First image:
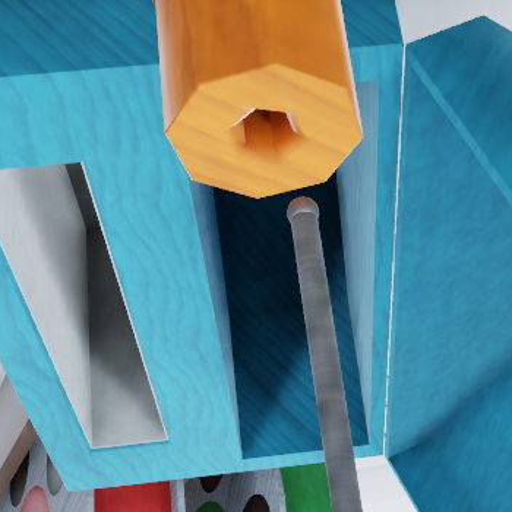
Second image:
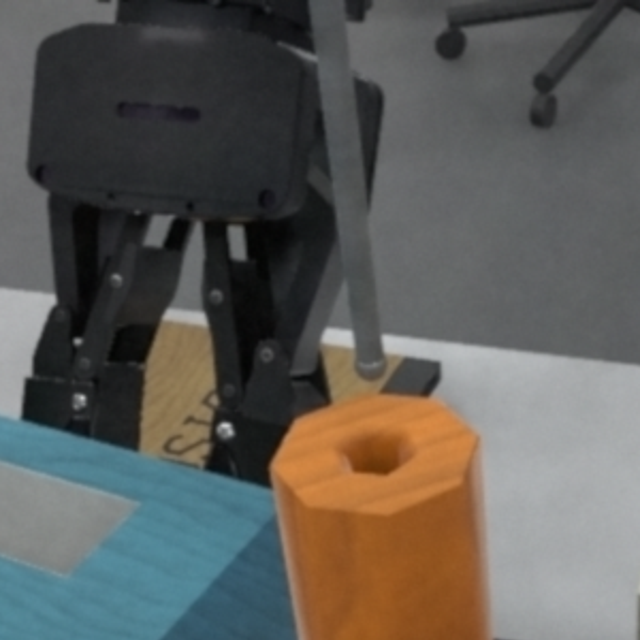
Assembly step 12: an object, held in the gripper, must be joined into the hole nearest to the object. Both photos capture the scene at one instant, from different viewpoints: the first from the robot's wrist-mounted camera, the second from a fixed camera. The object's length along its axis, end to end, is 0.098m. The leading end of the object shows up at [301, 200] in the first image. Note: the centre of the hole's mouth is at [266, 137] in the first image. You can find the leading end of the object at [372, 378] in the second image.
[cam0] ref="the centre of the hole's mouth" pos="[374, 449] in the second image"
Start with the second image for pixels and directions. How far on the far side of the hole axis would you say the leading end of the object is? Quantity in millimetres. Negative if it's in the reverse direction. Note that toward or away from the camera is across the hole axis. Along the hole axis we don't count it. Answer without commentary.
-4.0
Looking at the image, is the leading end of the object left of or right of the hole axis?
Right
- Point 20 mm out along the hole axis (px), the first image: [283, 275]
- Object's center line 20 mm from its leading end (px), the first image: [323, 351]
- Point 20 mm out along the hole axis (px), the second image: [357, 293]
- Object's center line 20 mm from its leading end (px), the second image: [351, 206]
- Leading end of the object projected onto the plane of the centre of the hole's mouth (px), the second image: [382, 469]
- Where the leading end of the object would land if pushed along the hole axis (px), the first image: [290, 119]
